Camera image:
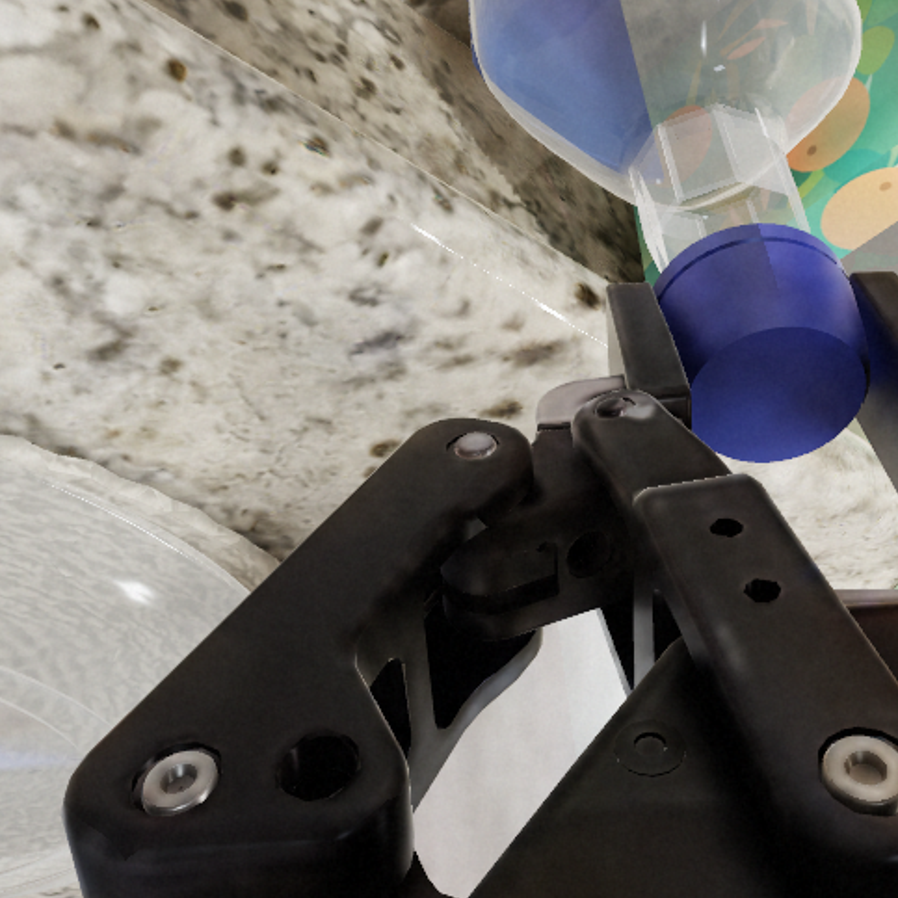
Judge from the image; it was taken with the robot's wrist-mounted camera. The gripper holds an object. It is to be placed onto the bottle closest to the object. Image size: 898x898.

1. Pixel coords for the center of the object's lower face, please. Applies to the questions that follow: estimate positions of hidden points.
[746, 305]

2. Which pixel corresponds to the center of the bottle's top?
[728, 237]

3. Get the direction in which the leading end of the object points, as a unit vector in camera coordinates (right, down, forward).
[-0.06, -0.53, 0.85]

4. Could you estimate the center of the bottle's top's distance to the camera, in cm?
17.3 cm

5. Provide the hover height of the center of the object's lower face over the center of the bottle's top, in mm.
7.0

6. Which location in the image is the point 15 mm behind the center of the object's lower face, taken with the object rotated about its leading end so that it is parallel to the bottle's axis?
[769, 381]

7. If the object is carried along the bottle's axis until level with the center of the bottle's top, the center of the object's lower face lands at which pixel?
[736, 272]

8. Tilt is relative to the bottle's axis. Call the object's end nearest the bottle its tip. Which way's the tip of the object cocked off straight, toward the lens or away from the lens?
Away

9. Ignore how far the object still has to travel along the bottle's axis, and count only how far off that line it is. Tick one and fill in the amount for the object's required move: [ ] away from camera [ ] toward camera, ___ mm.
Toward camera, 8.6 mm

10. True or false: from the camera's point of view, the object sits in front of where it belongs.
False
